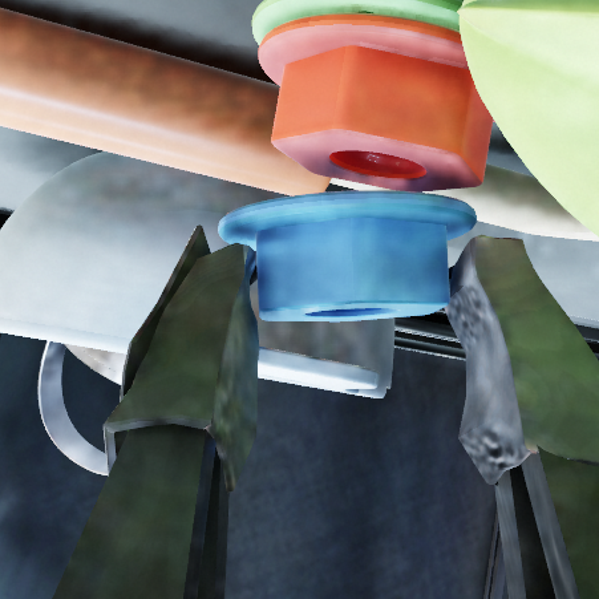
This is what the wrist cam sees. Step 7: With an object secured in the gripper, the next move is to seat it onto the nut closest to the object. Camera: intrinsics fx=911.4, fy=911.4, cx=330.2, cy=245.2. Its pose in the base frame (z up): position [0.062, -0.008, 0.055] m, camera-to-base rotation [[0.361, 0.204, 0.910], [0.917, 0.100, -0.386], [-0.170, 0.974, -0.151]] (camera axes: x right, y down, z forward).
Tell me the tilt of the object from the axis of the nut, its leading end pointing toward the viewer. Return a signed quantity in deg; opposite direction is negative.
-0.6
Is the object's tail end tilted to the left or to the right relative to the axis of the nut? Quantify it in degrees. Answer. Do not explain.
12.0 degrees right
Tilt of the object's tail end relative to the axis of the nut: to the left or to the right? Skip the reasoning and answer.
Right
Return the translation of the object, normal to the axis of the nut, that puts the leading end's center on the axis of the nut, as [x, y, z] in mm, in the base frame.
[-7.7, 6.2, 0.0]
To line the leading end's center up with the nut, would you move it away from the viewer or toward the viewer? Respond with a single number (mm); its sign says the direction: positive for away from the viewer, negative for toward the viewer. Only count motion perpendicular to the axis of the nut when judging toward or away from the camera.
-9
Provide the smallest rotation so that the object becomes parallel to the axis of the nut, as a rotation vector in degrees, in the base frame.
[11, -4, 0]
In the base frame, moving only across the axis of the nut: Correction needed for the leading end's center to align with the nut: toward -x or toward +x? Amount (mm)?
8 mm -x
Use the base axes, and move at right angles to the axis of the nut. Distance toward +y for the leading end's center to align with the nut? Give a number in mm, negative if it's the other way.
6
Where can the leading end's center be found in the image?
(346, 216)
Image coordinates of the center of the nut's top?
(378, 166)
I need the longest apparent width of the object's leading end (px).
258
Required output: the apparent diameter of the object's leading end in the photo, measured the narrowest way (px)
50
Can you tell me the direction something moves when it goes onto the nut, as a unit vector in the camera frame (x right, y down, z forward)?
[0.17, -0.97, 0.15]
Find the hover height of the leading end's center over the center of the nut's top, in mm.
5
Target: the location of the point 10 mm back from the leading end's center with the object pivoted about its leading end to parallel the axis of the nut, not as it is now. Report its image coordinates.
(334, 289)
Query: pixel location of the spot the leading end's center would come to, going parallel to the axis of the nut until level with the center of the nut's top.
(353, 179)
